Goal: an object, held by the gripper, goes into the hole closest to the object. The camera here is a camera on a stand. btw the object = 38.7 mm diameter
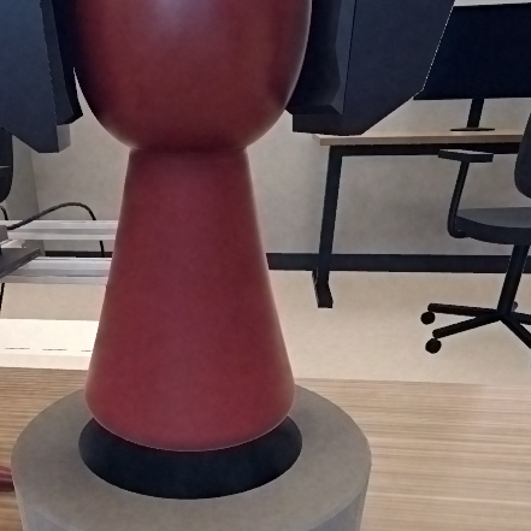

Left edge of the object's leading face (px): [87, 397]
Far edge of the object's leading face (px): [189, 352]
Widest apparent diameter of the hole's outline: 223 px
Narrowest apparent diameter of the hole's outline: 110 px
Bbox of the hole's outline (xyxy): [78, 388, 301, 499]
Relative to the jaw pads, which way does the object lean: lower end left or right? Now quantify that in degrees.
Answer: Left, 1°
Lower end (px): [189, 396]
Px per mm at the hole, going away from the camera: 2.5
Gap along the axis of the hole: 8.1 mm
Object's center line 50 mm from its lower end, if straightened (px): [184, 77]
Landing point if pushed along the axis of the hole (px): [190, 434]
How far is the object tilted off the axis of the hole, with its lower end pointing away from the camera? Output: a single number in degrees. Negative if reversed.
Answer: 5
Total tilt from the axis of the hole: 5°
